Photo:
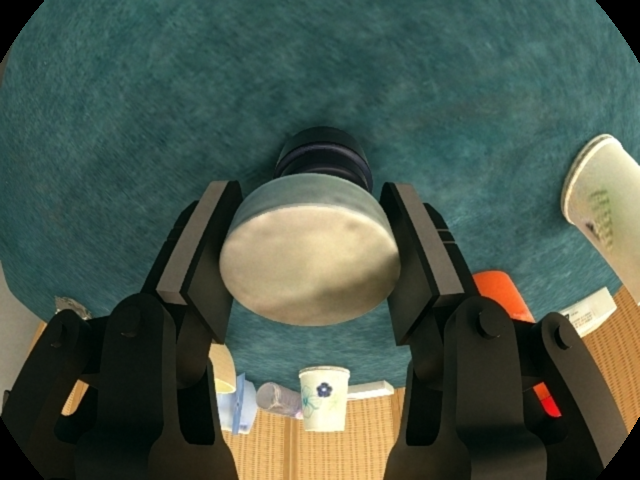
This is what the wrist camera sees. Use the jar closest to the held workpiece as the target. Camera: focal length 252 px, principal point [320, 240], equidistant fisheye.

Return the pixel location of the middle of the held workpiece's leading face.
[310, 244]

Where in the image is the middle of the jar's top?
[322, 208]

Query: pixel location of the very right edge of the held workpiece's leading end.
[387, 244]

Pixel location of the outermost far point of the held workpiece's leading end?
[310, 291]

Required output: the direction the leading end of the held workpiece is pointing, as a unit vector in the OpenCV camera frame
[-0.02, -0.67, 0.74]

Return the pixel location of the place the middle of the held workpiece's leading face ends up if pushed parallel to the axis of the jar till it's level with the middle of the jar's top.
[313, 187]

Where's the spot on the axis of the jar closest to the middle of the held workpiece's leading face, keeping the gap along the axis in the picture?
[322, 266]

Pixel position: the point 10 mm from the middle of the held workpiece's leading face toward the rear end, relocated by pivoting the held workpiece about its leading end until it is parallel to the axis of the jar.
[308, 275]

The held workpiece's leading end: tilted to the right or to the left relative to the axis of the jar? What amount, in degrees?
1.5 degrees left

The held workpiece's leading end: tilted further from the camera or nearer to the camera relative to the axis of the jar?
further

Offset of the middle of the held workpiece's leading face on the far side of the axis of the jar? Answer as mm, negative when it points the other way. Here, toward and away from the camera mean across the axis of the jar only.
-9

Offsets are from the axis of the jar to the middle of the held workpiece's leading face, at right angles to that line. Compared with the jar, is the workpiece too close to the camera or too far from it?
Too close
